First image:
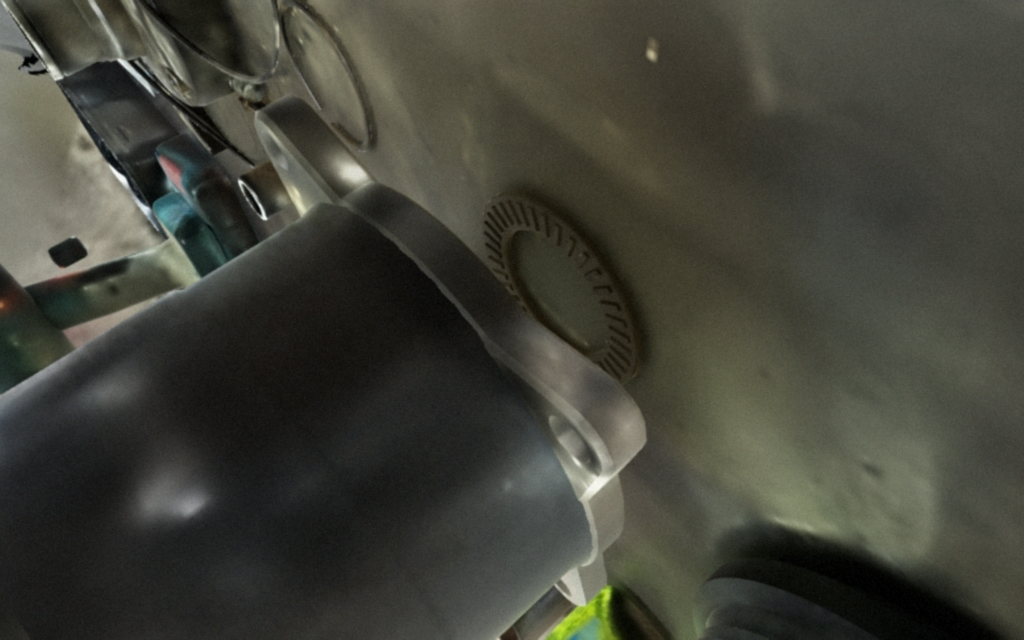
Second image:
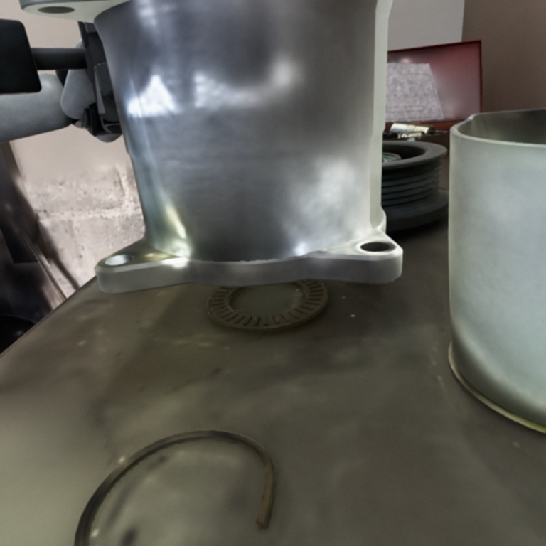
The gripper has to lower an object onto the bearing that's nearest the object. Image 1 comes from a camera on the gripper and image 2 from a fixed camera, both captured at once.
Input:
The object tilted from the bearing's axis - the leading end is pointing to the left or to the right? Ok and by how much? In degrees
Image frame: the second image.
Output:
1.0 degrees left
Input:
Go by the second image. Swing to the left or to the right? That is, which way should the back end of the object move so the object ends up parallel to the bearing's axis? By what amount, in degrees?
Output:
1.0 degrees left
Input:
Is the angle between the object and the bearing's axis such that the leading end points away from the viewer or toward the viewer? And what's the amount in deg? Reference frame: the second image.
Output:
0.5 degrees toward
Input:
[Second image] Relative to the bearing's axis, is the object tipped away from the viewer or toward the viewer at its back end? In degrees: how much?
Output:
0.5 degrees away
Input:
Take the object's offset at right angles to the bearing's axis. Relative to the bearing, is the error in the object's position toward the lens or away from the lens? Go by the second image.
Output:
Toward the lens
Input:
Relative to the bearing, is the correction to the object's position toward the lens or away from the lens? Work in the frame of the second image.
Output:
Away from the lens
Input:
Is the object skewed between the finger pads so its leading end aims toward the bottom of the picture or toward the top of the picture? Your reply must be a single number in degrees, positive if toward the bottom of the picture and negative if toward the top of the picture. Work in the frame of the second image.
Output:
89.9
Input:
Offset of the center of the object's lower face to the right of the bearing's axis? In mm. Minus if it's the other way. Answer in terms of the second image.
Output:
3
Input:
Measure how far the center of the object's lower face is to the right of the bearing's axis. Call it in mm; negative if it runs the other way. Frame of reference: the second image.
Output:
3
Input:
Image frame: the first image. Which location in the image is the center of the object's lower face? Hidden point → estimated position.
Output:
(463, 361)
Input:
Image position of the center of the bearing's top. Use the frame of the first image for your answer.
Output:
(551, 296)
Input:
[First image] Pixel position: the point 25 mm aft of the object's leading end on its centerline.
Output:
(390, 416)
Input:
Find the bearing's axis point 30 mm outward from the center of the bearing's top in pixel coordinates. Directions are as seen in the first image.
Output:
(471, 354)
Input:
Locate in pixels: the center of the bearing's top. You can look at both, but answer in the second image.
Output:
(266, 294)
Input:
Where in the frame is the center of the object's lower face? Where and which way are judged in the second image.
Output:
(265, 239)
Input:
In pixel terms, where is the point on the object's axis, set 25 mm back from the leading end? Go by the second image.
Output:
(260, 190)
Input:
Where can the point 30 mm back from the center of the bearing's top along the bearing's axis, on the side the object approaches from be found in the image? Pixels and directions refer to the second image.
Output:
(260, 242)
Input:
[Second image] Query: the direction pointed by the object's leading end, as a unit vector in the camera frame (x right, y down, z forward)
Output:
[0.08, 0.91, 0.40]
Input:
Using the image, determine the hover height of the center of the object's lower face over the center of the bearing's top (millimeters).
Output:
32
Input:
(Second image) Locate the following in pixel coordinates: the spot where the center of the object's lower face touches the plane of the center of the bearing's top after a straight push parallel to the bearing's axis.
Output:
(271, 294)
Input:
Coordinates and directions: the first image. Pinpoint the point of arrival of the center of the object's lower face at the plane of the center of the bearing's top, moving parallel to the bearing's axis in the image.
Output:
(548, 299)
